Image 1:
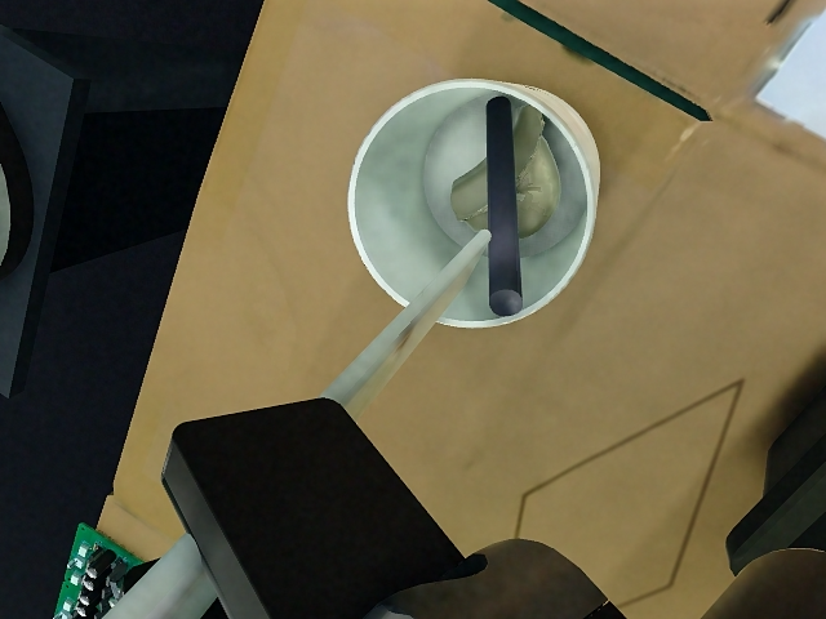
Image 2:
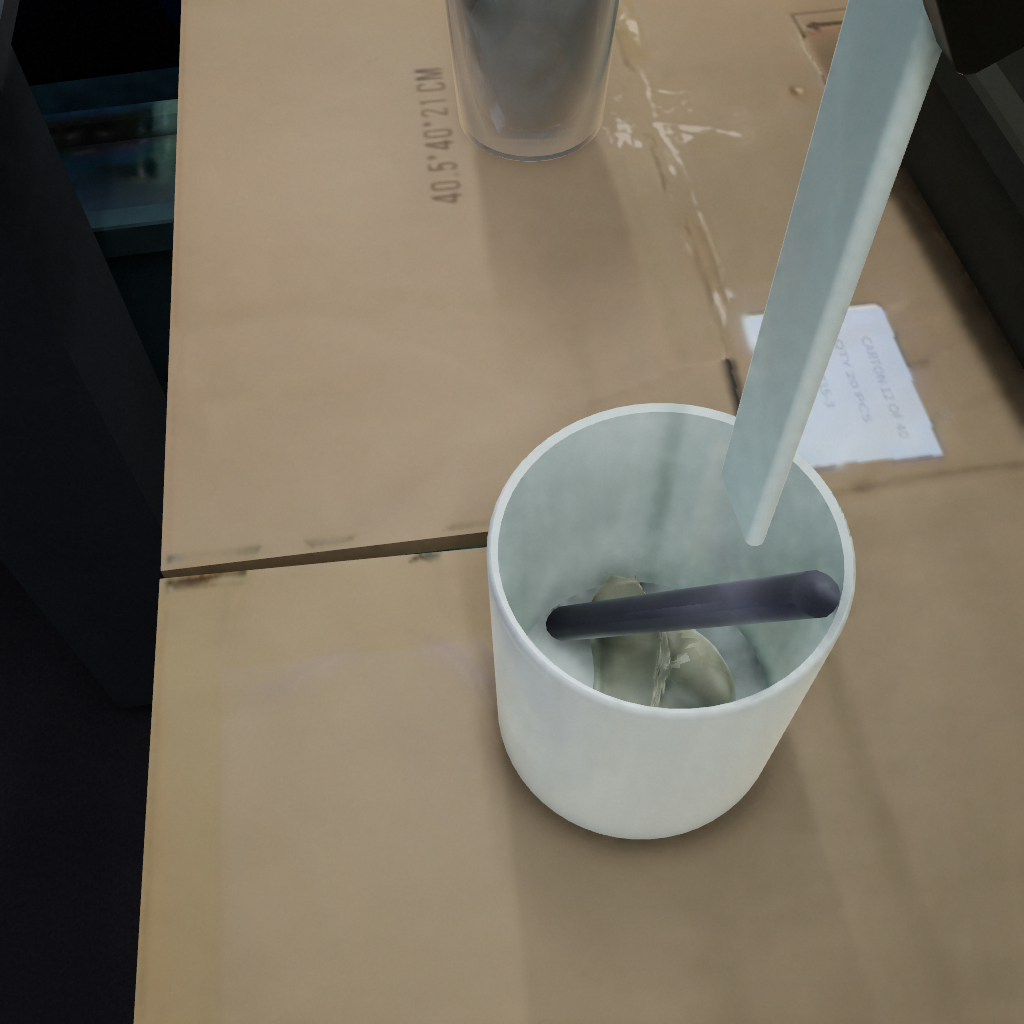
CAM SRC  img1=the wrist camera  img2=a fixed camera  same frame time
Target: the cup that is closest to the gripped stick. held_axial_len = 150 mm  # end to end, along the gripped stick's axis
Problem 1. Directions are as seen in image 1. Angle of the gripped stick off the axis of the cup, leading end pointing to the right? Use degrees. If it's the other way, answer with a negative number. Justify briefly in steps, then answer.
Leading end at (471, 259)
50 mm back along its center line: (421, 316)
If it were straight, that would be at (424, 315)
The difference has a component of 2.4 px to the left
At about 4.28 px/mm, that's 2.4 / 4.28 = 0.6 mm
Its rear end leans asin(0.6 / 50) = 1° that way, so its leading end points to the right
Final answer: +1

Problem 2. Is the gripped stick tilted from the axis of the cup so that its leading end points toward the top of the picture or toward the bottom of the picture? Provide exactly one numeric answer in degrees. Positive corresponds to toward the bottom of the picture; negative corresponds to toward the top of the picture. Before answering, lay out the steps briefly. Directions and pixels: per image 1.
Leading end at (471, 259)
50 mm back along its center line: (421, 316)
If it were straight, that would be at (424, 315)
The difference has a component of 1.2 px toward the bottom of the picture
At about 4.15 px/mm, that's 1.2 / 4.15 = 0.3 mm
Its rear end leans asin(0.3 / 50) = 0° that way
Final answer: 0

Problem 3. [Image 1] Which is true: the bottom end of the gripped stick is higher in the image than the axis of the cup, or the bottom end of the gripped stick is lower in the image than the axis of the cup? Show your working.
Leading end at (471, 259), cup at (463, 211)
Gap along the axis ≈ 21.2 mm
Pushed straight in, it lands at (485, 243)
Its miss has a component of 30.6 px toward the bottom of the picture
Scale that way ≈ 3.0 px/mm
Offset = 30.6 / 3.0 = 10.2 mm
Final answer: Lower
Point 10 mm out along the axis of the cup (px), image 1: (456, 217)
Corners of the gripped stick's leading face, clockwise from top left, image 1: (481, 227), (493, 234), (462, 290), (450, 283)
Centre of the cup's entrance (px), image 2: (669, 544)
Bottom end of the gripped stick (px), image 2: (741, 506)
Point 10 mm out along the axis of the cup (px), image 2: (674, 520)
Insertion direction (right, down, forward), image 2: [0.01, 0.55, 0.84]
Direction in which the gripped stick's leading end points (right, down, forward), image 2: [0.02, 0.54, 0.84]
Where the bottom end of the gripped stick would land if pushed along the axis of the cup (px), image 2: (725, 559)

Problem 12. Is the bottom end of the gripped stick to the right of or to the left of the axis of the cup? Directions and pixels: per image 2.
Right
